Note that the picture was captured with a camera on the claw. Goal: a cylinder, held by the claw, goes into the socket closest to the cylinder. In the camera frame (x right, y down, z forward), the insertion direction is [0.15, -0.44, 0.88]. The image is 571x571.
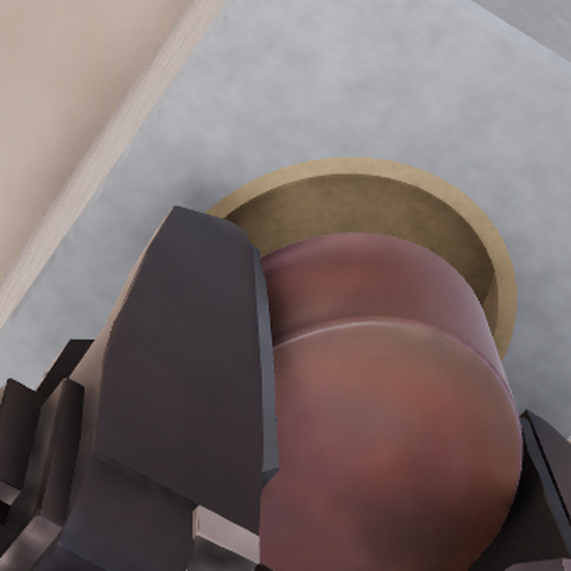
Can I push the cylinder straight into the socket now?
No. Tilt the cylinder's tail end 8° left and 6° away from the camera, pivoting on its leading end. Then push it straight in.
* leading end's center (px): (321,389)
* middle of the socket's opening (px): (329,321)
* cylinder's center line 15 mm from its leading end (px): (333,477)
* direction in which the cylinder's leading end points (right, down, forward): [-0.01, -0.36, 0.93]
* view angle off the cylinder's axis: 34°
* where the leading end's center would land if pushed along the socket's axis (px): (329,324)
